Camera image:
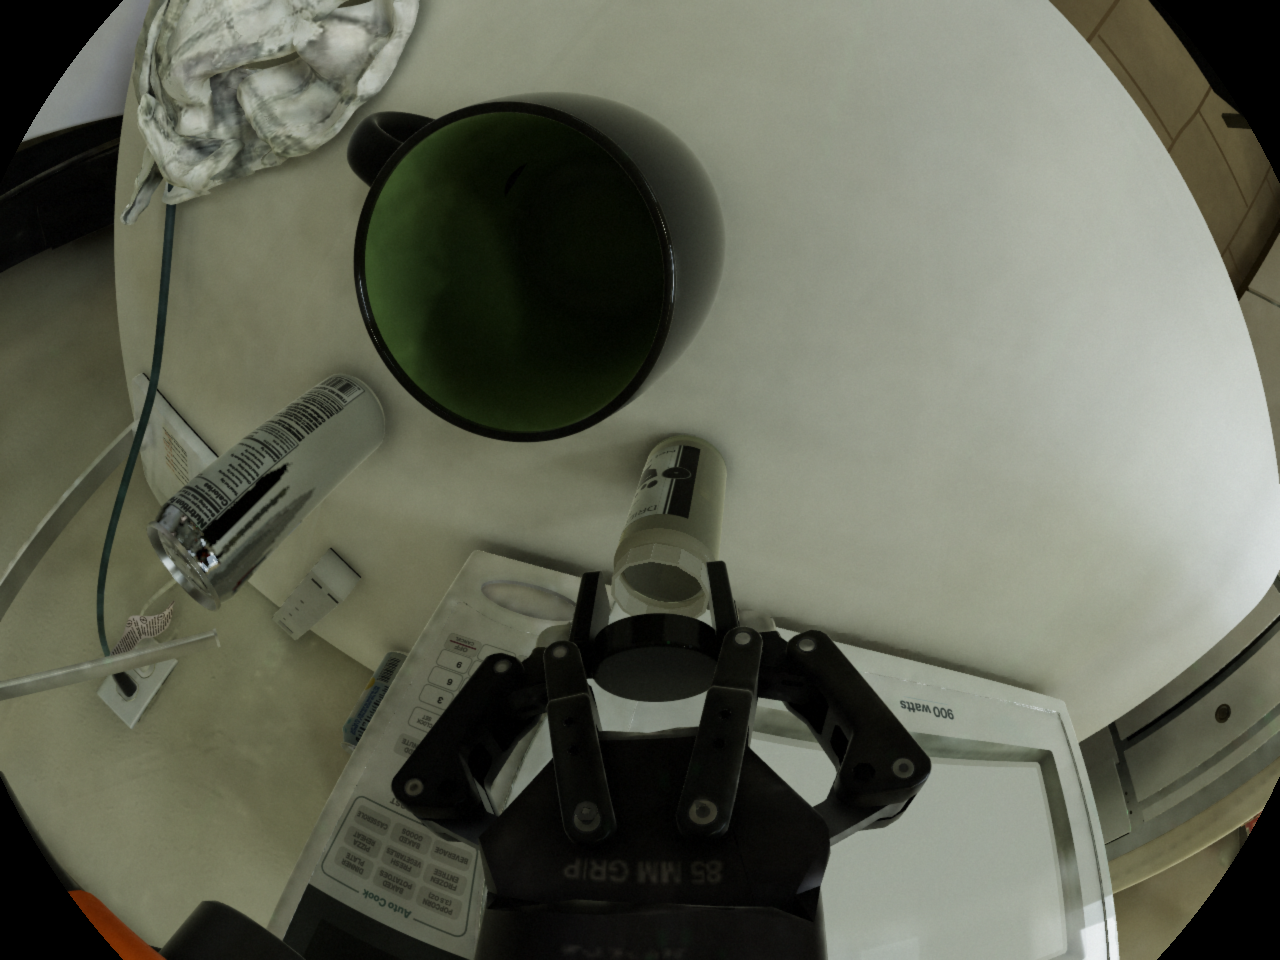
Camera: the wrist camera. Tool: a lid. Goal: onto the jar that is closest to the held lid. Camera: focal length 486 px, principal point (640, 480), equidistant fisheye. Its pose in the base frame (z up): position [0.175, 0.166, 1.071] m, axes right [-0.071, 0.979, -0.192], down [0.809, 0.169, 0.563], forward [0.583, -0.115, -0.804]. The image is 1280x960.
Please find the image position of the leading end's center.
(657, 647)
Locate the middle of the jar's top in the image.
(659, 595)
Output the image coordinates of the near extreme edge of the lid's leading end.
(666, 612)
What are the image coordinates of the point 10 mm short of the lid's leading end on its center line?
(657, 672)
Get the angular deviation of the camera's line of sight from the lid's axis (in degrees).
60 deg
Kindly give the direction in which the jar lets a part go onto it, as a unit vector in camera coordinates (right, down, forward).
[0.19, -0.56, 0.80]
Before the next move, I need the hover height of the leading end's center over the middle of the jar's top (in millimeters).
24.2 mm
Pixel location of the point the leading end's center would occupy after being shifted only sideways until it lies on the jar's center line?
(647, 645)
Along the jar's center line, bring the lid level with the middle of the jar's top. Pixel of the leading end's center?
(667, 597)
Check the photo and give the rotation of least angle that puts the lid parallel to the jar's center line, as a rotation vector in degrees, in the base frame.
[11, -5, 0]
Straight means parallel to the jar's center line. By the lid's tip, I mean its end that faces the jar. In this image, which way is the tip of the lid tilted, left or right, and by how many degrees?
Left, 11 degrees
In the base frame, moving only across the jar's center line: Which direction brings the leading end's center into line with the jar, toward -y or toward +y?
-y
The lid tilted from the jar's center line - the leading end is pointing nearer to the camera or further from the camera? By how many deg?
nearer, 4 deg
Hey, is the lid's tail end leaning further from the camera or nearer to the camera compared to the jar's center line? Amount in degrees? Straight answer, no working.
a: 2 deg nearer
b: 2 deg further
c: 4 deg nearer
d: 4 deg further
d
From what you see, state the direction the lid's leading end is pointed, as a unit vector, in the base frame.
[-0.08, -0.19, -0.98]
